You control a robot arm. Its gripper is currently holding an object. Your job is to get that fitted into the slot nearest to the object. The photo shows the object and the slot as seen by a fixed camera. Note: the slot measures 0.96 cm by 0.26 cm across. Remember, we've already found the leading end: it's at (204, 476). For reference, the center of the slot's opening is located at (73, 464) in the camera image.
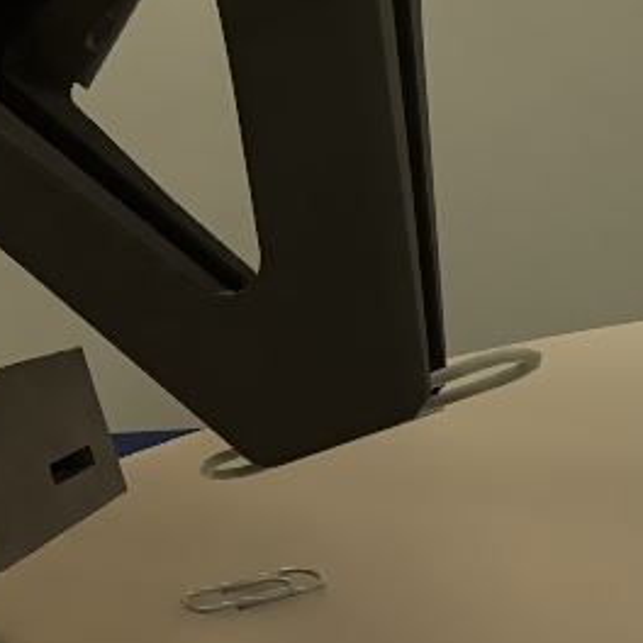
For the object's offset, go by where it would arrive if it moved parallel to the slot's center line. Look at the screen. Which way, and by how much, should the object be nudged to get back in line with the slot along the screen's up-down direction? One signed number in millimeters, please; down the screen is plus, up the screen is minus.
-3.8 mm

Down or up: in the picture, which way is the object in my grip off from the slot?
down

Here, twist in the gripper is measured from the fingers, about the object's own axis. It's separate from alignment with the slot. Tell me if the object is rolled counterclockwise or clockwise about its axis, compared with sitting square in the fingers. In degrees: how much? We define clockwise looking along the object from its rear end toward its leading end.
22 degrees clockwise

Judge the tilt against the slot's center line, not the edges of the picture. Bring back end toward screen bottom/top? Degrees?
Toward screen bottom, 10°

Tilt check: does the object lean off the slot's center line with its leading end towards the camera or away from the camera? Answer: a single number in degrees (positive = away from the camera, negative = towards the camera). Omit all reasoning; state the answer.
1

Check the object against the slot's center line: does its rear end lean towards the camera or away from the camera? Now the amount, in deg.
1 degree towards

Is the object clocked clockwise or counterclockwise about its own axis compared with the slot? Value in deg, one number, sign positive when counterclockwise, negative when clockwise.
-25

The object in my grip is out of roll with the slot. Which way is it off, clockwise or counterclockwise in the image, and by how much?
Clockwise, by 25°.

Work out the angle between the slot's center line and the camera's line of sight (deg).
55

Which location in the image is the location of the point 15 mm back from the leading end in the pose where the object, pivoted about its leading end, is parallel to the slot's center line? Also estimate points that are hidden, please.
(364, 450)

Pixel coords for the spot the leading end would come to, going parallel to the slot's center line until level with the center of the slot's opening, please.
(78, 496)

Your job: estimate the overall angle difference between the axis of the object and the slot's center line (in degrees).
10
